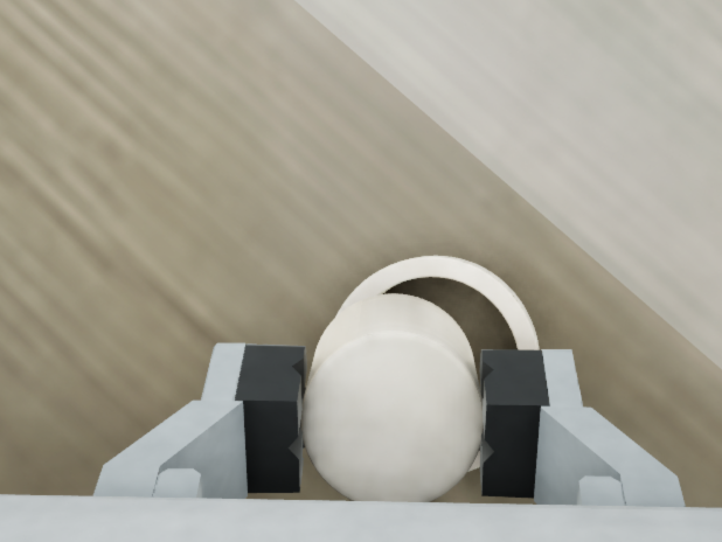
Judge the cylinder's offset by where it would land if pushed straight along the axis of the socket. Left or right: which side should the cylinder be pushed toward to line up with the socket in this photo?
right

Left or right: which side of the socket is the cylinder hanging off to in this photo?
left

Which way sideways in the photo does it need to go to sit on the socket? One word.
right

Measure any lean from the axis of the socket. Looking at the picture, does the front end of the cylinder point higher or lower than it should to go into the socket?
higher

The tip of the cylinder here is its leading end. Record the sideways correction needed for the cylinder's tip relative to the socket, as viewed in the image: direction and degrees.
Right, 5.2°

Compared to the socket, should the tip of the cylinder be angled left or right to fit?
Right.

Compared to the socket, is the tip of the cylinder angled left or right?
Left.
